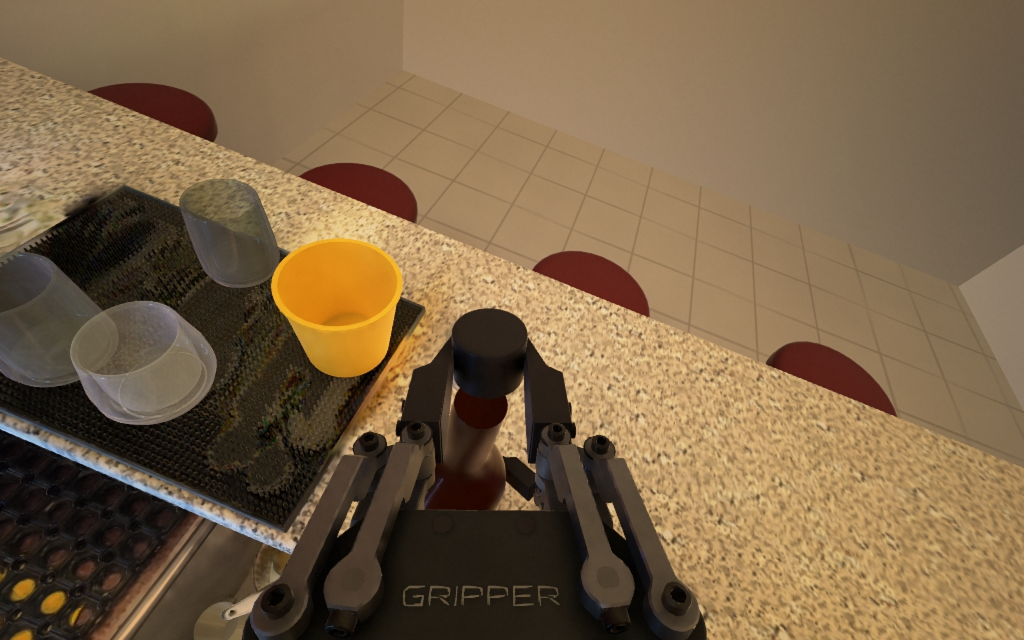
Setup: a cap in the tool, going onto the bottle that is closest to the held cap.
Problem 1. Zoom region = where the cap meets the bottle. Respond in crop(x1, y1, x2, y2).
crop(380, 270, 560, 450)
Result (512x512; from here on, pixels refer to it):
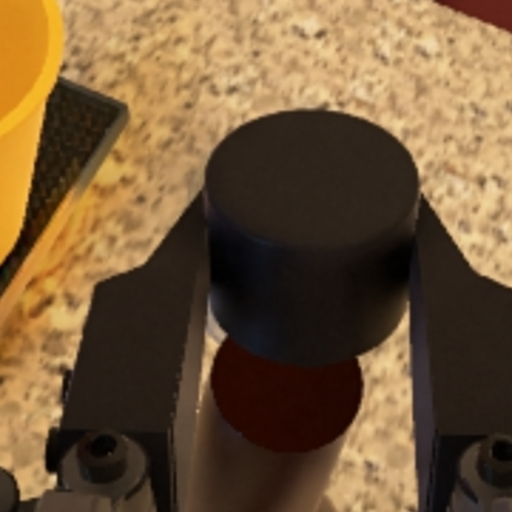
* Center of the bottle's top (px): (288, 377)
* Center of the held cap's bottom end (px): (308, 289)
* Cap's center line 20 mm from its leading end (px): (312, 191)
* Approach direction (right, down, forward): [-0.22, 0.60, 0.77]
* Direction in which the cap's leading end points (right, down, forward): [-0.06, 0.78, 0.62]
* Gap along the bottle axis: 3.73 cm
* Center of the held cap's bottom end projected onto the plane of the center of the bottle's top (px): (272, 394)
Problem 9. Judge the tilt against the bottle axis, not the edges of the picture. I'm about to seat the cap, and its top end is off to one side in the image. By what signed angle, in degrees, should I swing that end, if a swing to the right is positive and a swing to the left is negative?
12.1°
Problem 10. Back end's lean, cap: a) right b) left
b
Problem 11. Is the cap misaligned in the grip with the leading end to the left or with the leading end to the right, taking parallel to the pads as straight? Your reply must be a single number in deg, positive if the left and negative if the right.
0.0
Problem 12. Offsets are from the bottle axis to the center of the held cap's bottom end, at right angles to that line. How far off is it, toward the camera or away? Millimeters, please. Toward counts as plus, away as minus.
+4.4 mm
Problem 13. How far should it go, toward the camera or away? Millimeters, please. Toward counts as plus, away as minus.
-4.4 mm
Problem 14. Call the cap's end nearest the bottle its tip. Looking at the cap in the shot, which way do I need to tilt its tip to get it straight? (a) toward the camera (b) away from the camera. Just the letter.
b
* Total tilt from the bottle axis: 16.3°
